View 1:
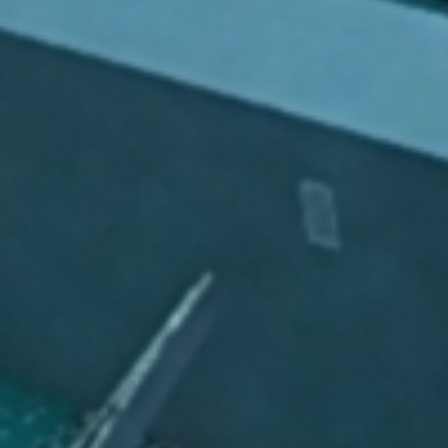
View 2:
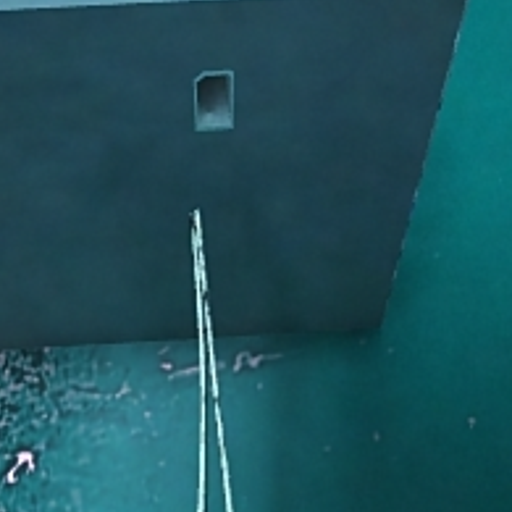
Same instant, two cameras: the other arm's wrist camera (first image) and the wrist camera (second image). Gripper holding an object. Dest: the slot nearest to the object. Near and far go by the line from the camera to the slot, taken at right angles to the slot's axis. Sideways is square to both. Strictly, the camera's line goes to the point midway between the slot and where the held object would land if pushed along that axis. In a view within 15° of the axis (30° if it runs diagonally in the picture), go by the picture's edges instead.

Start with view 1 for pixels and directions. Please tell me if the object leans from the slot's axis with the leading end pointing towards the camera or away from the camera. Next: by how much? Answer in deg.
Towards, 13 degrees
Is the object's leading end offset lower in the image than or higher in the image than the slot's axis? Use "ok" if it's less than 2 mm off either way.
Higher
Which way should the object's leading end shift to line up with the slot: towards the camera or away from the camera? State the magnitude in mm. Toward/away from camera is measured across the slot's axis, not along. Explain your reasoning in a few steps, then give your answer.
View 1: leading end at (216, 285), slot at (319, 213)
View 2: leading end at (195, 218), slot at (213, 101)
Let g be the gap along the axis, d the offset away from view 1's camera, and s the offset downward in view 1
s ≈ -2.8 mm
In view 1 it looks 16.4 mm out along the axis: 0.8 g + 0.6 d = 16.4
In view 2 it looks -3.4 mm across the axis (right is positive): -0.7 d + 0.72 s = -3.4
Solving: g = 19.0 mm, d = 2.0 mm
So: Towards, 2.0 mm
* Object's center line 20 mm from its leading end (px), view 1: (136, 403)
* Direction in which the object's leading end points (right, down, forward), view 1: [0.47, -0.79, 0.39]
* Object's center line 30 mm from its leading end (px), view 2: (209, 460)
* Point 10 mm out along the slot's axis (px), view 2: (218, 160)
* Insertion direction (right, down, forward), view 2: [-0.06, -0.89, 0.44]
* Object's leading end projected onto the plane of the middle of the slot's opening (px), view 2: (188, 101)
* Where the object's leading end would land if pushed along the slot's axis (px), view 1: (298, 205)
